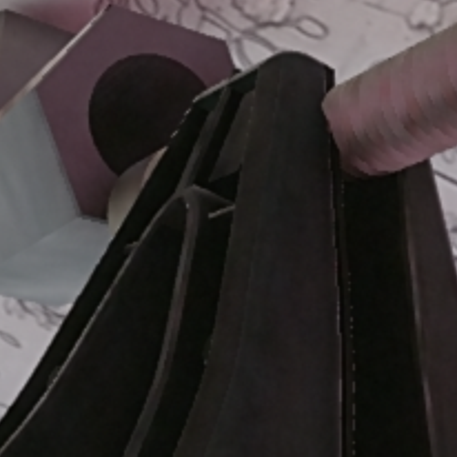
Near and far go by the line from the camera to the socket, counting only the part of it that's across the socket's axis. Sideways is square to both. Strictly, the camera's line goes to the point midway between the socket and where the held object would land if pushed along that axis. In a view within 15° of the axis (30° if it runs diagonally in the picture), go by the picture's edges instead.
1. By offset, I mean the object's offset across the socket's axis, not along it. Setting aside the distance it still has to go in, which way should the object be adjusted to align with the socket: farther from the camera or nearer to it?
Farther
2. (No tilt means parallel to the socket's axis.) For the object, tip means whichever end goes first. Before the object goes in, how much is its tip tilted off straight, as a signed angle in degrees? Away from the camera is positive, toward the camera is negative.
-6°
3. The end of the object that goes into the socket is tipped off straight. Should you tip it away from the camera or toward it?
away
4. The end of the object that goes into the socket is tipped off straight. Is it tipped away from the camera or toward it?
toward
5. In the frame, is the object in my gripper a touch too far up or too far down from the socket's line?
down
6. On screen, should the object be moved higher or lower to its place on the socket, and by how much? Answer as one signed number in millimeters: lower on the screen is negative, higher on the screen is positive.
+9.2 mm
